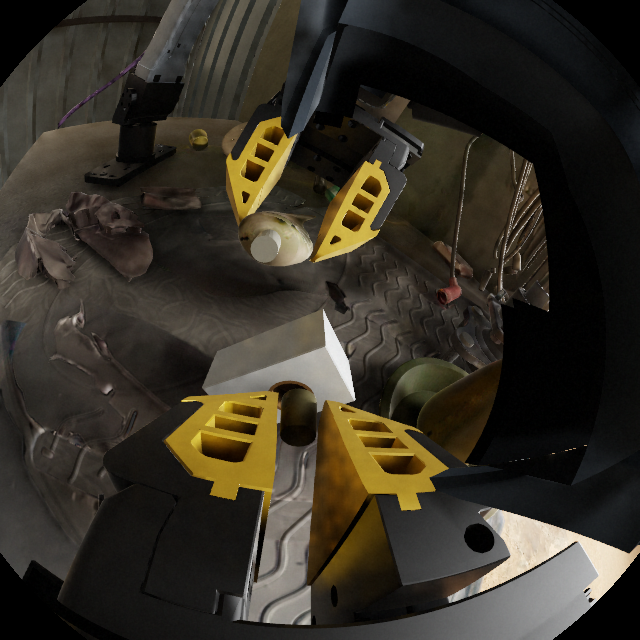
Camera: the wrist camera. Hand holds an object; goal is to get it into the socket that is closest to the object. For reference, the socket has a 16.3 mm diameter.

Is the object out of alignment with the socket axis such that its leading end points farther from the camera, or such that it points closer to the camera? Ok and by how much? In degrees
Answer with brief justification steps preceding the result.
Leading end at (299, 401)
10 mm back along its center line: (298, 419)
If it were straight, that would be at (298, 421)
The difference has a component of 1.6 px closer to the camera
At about 1.65 px/mm, that's 1.6 / 1.65 = 1.0 mm
Its tail end leans asin(1.0 / 10) = 6° that way, so its leading end points farther from the camera
So: 6° farther
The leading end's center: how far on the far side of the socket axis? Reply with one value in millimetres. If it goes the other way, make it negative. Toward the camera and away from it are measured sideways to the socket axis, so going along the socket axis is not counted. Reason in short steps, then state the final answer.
Leading end at (299, 401), socket at (290, 397)
Gap along the axis ≈ 5.4 mm
Pushed straight in, it lands at (299, 391)
Its miss has a component of 6.4 px closer to the camera
Scale that way ≈ 1.65 px/mm
Offset = 6.4 / 1.65 = 3.9 mm
So: -3.9
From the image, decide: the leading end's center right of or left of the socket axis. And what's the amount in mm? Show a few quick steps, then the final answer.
Leading end at (299, 401), socket at (290, 397)
Gap along the axis ≈ 5.4 mm
Pushed straight in, it lands at (299, 391)
Its miss has a component of 8.4 px right
Scale that way ≈ 2.45 px/mm
Offset = 8.4 / 2.45 = 3.4 mm
So: 3.4 mm right
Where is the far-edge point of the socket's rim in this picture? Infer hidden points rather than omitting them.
(290, 410)
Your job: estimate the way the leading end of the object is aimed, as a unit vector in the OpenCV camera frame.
[-0.04, -0.44, 0.90]
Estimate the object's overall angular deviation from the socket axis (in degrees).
5
